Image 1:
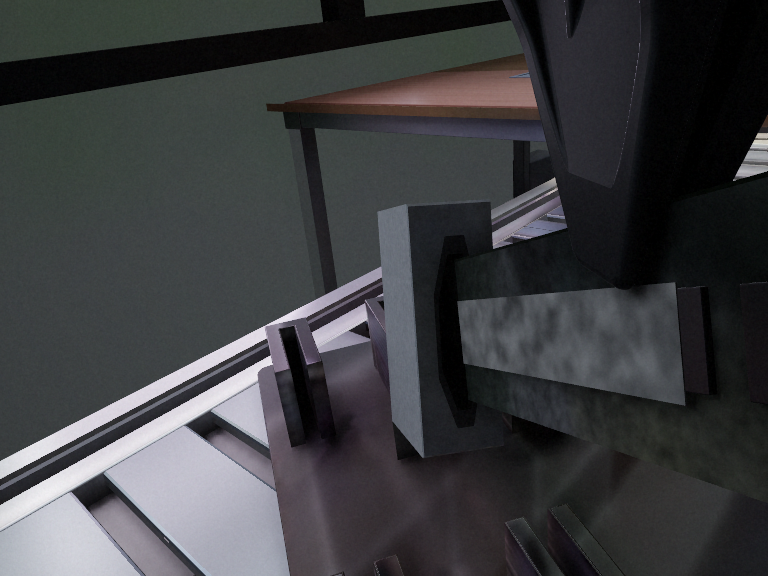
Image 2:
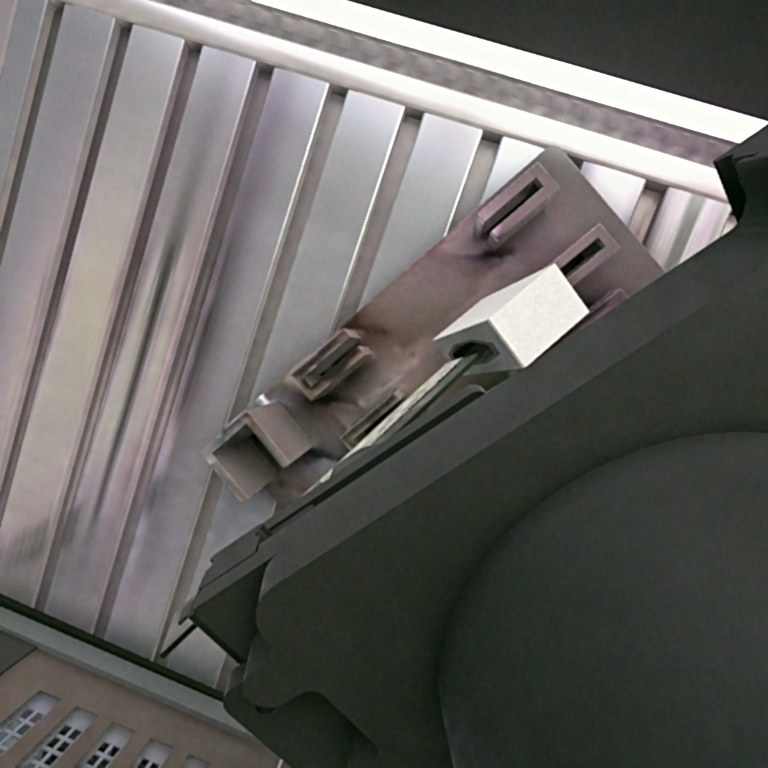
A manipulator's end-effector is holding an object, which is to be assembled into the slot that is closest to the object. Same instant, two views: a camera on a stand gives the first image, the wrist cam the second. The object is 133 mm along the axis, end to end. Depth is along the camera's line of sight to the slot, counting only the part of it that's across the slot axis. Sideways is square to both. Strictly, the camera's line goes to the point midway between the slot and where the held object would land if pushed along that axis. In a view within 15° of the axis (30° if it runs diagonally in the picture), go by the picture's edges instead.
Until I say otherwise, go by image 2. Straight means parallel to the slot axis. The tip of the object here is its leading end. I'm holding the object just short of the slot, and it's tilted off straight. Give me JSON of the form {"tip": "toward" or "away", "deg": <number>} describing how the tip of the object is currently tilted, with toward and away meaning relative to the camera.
{"tip": "away", "deg": 6.4}
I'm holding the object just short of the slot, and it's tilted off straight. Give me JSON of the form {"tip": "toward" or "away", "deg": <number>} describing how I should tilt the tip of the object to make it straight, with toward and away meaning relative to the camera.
{"tip": "toward", "deg": 6.4}
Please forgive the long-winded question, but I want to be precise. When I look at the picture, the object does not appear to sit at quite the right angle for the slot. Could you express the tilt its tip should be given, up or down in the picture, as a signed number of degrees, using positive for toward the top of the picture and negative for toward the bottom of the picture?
-2.7°
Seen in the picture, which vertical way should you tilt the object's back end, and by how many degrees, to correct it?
Up, 2.7°
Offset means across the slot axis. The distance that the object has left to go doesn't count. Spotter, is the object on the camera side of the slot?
Yes
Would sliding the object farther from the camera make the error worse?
No
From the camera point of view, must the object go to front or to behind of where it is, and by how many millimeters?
To behind, 2 mm
